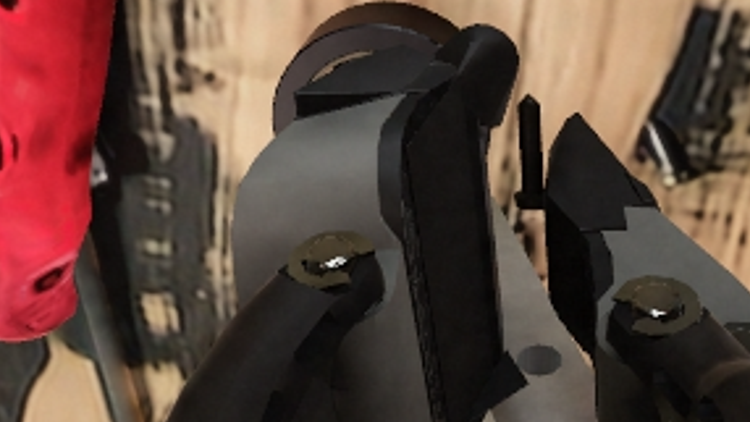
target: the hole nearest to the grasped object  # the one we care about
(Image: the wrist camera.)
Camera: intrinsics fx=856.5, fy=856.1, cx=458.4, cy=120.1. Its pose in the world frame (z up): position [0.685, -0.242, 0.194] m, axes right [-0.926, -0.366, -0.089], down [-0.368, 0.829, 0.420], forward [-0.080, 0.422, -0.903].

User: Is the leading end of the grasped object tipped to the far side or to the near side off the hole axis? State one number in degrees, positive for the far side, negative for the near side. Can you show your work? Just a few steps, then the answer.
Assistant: Leading end at (533, 205)
10 mm back along its center line: (530, 147)
If it were straight, that would be at (530, 151)
The difference has a component of 5.1 px to the far side
At about 2.81 px/mm, that's 5.1 / 2.81 = 1.8 mm
Its rear end leans asin(1.8 / 10) = 10° that way, so its leading end points to the near side
Answer: -10

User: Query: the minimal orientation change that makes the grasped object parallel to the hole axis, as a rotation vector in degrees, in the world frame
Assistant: [-9, -5, 0]

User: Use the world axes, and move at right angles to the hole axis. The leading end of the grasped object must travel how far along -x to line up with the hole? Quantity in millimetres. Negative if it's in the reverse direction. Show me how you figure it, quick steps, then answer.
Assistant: Move right ≈ -0.6 mm, along [-0.89, -0.45, -0.04]
Move to the far side ≈ 0.0 mm, along [0.04, 0.02, -1.00]
x: -0.6 × -0.89 + 0.0 × 0.04 = 0.5 mm
Answer: -0.5
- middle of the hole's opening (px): (539, 360)
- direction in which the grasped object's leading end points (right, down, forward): [0.07, 0.97, 0.24]
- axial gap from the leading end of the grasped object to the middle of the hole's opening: 32.0 mm
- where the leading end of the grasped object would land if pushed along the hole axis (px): (542, 359)
